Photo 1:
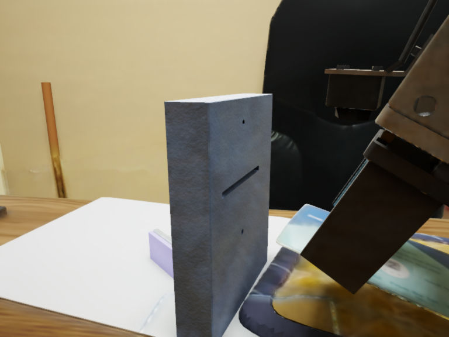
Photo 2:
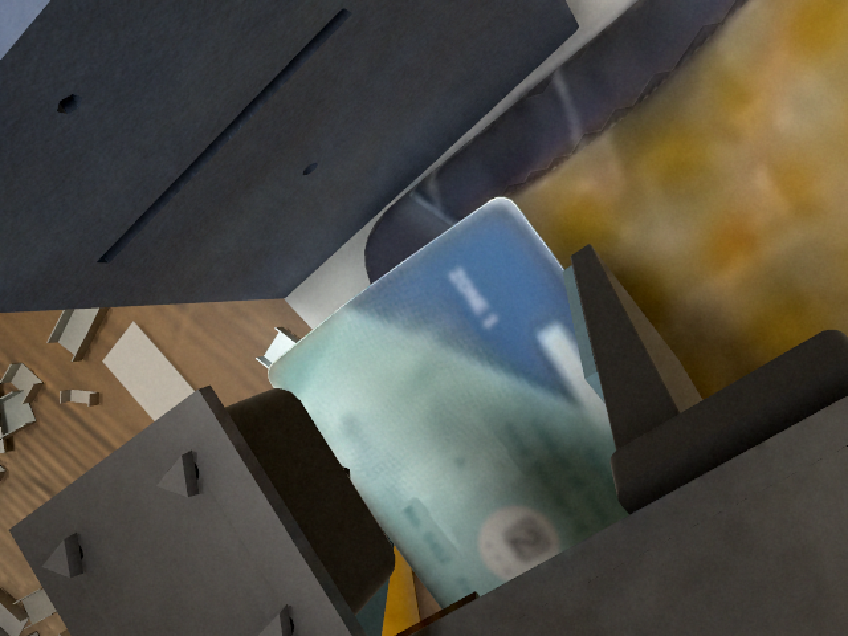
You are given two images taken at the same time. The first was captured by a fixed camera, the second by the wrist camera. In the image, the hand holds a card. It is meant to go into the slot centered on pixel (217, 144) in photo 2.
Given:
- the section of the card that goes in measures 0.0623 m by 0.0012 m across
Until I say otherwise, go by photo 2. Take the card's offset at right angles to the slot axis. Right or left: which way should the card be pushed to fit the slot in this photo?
It should be pushed to the left.

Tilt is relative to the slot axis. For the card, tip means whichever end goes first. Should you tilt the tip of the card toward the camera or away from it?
away

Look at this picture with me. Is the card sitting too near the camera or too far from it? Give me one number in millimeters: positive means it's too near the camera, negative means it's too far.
-21.0 mm

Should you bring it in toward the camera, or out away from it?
In toward the camera

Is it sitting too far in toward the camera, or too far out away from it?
Too far out away from it
